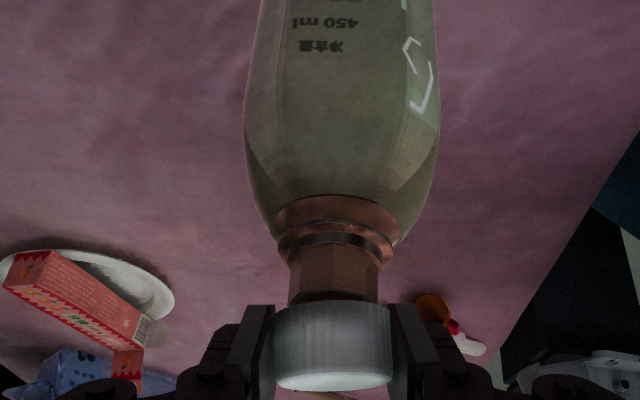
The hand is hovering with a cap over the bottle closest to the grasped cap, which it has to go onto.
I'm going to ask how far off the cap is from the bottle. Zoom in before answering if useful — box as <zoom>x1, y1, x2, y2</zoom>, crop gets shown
<zoom>230, 180, 450, 400</zoom>
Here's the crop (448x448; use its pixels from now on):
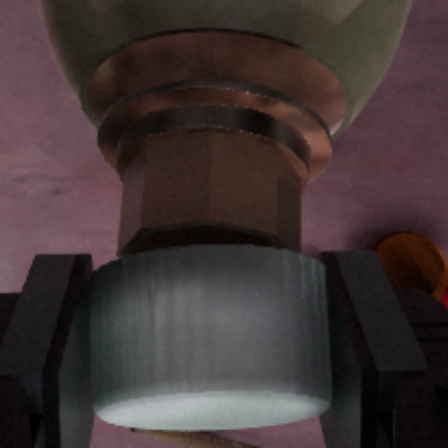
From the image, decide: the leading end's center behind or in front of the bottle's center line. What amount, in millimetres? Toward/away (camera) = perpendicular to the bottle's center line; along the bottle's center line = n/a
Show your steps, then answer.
Leading end at [207, 275], bottle at [208, 260]
Gap along the axis ≈ 5.1 mm
Pushed straight on, it lands at [209, 237]
Its miss has a component of 23.3 px toward the viewer
Scale that way ≈ 3.34 px/mm
Offset = 23.3 / 3.34 = 7.0 mm
Final answer: In front, 7.0 mm
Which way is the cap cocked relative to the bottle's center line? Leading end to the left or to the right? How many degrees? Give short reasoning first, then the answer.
Leading end at [207, 275]
10 mm back along its center line: [211, 359]
If it were straight, that would be at [203, 355]
The difference has a component of 7.7 px to the right
At about 8.52 px/mm, that's 7.7 / 8.52 = 0.9 mm
Its rear end leans asin(0.9 / 10) = 5° that way, so its leading end points to the left
Final answer: Left, 5 degrees
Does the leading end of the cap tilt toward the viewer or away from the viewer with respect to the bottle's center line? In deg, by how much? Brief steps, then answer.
Leading end at [207, 275]
10 mm back along its center line: [211, 359]
If it were straight, that would be at [203, 355]
The difference has a component of 4.6 px away from the viewer
At about 2.96 px/mm, that's 4.6 / 2.96 = 1.6 mm
Its rear end leans asin(1.6 / 10) = 9° that way, so its leading end points toward the viewer
Final answer: Toward, 9 degrees
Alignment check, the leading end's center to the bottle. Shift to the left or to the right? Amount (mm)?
0.0 mm
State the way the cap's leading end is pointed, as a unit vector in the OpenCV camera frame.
[-0.03, -0.91, 0.42]
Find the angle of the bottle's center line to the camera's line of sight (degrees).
66 degrees
